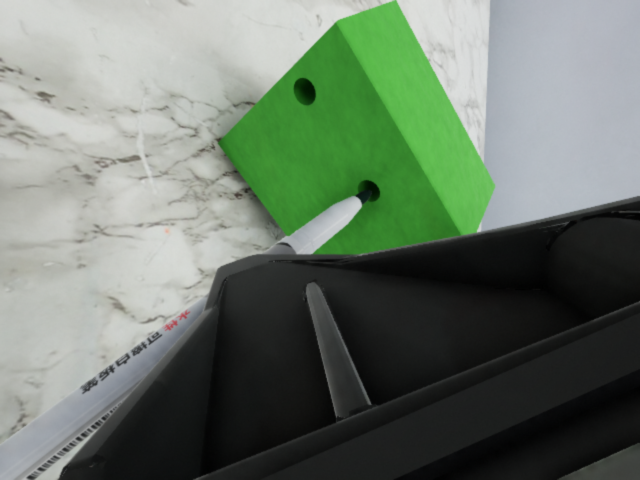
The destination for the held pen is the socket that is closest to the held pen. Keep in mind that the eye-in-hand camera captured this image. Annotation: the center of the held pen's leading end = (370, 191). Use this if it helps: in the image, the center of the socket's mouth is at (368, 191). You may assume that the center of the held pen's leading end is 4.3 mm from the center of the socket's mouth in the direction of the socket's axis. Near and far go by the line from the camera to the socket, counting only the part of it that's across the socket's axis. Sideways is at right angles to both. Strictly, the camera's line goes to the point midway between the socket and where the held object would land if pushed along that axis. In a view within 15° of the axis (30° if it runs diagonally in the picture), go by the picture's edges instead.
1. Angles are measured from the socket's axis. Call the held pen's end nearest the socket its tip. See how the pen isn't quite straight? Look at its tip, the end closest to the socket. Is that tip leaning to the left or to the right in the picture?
Right
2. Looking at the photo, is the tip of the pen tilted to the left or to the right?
To the right.
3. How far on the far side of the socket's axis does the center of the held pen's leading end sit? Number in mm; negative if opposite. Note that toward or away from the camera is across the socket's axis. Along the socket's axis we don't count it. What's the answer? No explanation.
-4.0
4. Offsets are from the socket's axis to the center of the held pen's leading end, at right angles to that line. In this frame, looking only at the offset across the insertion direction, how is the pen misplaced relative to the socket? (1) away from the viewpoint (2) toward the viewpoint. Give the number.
2
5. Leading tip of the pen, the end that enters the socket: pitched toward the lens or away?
Toward the lens
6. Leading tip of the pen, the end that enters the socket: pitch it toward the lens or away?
Away
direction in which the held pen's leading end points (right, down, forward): [0.68, -0.54, 0.50]
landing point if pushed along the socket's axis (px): (375, 186)
